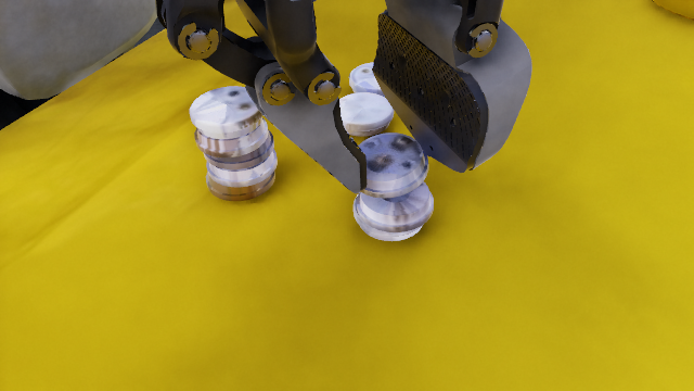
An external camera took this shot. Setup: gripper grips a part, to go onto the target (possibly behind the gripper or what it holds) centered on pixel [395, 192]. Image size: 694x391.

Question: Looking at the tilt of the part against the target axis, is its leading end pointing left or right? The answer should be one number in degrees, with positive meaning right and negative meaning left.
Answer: 7.2

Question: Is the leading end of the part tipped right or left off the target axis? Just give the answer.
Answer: Right

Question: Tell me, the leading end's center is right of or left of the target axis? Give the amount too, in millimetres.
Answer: Left, 2.0 mm

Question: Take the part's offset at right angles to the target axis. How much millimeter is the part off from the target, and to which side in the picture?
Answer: 2.0 mm to the left

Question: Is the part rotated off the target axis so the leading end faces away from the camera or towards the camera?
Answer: Away

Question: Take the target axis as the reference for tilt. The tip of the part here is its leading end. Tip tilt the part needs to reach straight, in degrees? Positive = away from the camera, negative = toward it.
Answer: -5.7°

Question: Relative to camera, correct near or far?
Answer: Near

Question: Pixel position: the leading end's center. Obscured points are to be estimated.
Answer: (389, 170)

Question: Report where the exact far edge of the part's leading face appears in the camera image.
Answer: (389, 144)

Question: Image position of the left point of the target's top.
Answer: (360, 192)

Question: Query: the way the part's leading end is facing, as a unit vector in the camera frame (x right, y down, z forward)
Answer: [0.17, 0.69, 0.70]
